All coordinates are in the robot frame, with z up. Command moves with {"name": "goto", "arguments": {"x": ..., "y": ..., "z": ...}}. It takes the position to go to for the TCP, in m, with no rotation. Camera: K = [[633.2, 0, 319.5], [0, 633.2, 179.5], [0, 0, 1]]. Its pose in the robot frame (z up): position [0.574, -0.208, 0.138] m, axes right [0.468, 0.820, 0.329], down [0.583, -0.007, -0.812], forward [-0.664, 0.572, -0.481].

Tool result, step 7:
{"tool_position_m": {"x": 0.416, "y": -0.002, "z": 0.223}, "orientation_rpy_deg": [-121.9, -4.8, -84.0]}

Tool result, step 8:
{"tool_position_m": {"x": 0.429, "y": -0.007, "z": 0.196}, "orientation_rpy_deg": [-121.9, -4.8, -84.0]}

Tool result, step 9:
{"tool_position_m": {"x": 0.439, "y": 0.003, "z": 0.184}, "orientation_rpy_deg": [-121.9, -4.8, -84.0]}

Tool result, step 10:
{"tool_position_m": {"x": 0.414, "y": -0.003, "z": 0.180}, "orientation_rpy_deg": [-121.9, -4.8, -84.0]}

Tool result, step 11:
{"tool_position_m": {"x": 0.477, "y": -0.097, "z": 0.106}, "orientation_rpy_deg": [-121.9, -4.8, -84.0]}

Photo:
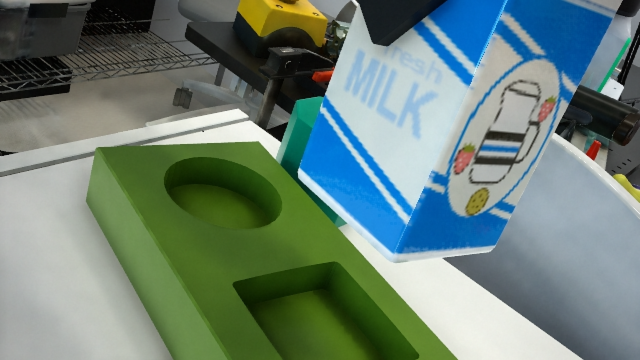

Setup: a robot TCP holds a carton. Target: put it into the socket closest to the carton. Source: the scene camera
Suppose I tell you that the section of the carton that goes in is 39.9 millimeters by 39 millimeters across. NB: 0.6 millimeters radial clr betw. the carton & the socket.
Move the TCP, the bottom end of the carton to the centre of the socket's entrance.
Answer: {"name": "goto", "arguments": {"x": 0.478, "y": -0.104, "z": 0.071}}

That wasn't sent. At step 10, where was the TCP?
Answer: {"x": 0.414, "y": -0.003, "z": 0.180}
